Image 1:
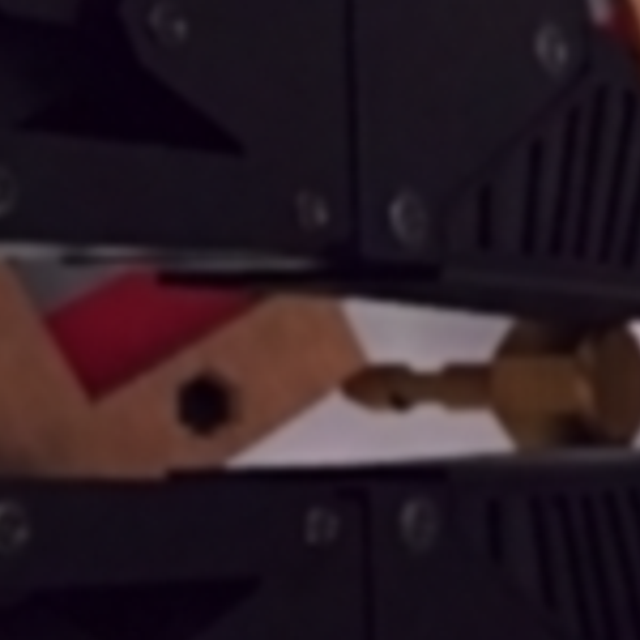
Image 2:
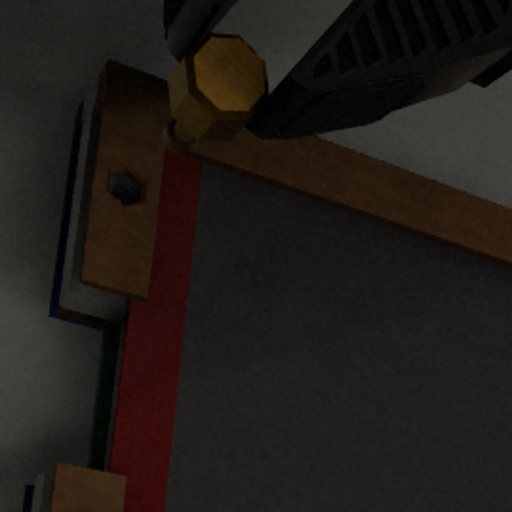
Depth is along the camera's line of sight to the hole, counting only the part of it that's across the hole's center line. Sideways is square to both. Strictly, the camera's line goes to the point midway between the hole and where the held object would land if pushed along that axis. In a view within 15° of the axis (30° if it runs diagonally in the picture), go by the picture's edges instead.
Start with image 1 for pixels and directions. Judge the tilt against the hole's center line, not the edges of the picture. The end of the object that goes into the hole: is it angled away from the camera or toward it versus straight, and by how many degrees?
Toward the camera, 8°
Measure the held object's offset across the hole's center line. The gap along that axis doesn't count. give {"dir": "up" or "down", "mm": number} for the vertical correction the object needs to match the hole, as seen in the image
{"dir": "down", "mm": 2.0}
